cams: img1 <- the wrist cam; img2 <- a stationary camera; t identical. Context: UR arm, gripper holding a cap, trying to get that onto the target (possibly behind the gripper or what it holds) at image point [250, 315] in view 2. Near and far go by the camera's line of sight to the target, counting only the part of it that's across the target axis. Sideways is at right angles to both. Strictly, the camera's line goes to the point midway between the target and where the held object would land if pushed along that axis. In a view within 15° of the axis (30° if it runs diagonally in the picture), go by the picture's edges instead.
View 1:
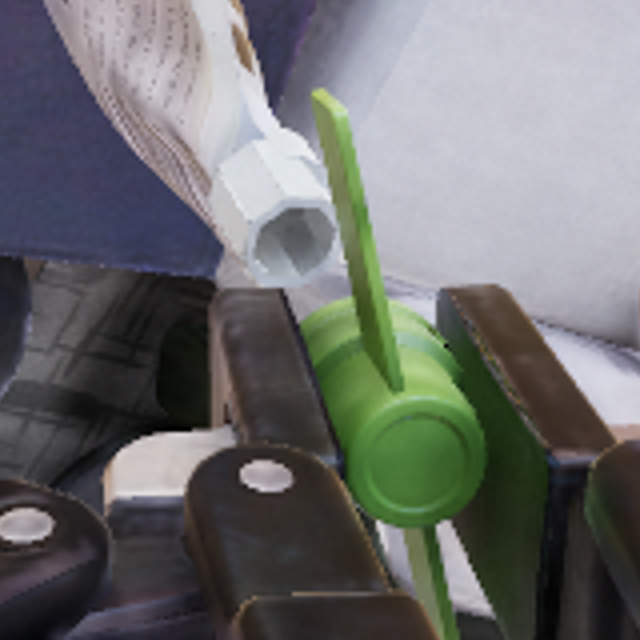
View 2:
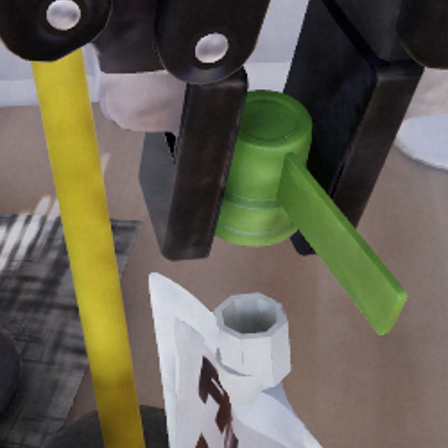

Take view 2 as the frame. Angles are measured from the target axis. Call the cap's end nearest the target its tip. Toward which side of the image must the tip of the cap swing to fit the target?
Right

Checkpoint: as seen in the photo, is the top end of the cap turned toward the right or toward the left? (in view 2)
right

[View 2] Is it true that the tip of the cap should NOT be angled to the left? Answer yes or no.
yes

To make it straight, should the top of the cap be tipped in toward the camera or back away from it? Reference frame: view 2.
It should be tipped 15 degrees back away from the camera.

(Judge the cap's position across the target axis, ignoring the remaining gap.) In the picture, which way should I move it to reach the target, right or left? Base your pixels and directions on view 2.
left

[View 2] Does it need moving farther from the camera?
No.

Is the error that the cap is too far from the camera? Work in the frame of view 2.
Yes

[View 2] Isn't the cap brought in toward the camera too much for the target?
No
